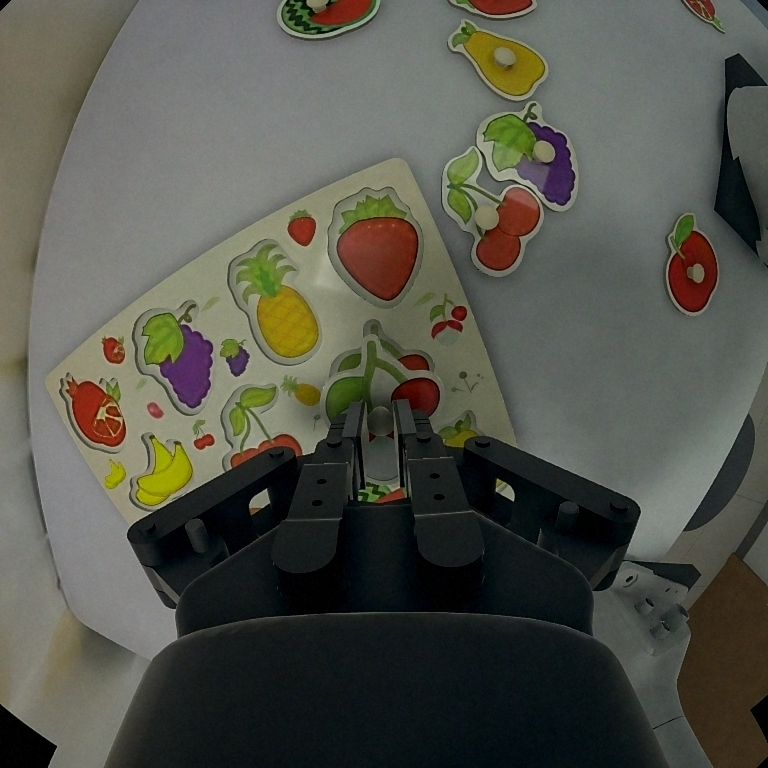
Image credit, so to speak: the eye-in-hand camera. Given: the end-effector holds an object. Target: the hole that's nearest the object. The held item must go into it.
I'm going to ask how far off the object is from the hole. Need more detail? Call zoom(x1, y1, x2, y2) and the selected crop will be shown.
zoom(260, 280, 550, 570)
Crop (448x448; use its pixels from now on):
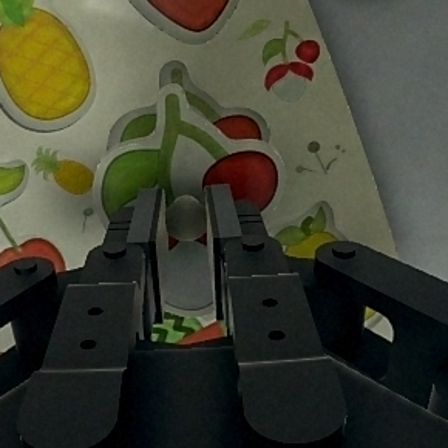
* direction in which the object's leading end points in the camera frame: [-0.02, -0.40, 0.92]
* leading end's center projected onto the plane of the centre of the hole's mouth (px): (182, 175)
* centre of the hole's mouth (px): (182, 173)
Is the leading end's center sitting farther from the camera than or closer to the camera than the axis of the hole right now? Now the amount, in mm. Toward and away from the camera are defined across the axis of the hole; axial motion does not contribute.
farther, 0.7 mm
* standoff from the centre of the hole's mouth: 33.3 mm
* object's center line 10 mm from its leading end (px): (181, 227)
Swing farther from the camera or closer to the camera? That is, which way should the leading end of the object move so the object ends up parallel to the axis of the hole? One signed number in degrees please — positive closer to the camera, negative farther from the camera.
-7
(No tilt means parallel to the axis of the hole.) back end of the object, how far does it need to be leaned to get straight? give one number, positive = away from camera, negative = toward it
-7°
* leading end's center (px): (181, 210)
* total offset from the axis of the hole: 0.8 mm
